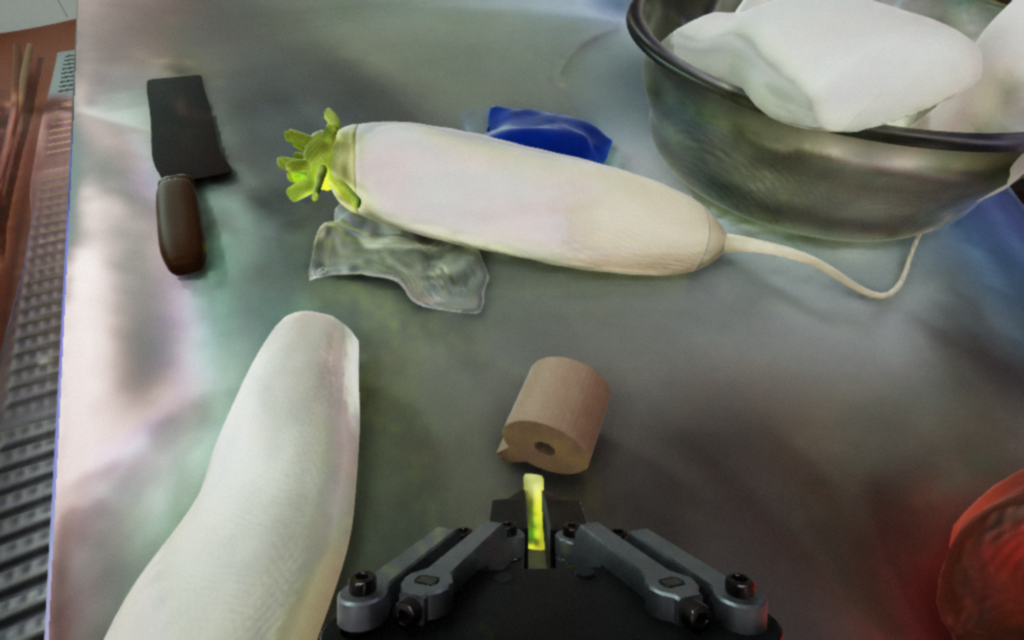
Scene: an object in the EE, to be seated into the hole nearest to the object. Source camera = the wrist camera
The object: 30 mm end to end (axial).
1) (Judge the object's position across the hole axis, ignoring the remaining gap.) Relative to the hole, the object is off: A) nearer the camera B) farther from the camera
A
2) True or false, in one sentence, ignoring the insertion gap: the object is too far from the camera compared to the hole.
False, it is not too far from the camera.
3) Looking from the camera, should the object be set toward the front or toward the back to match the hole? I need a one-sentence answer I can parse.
It should be set toward the back.
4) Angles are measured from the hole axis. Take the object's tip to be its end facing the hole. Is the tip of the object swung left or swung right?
It's swung left.
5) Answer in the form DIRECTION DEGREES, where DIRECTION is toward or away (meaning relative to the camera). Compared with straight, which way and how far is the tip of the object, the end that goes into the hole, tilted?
toward 10.8
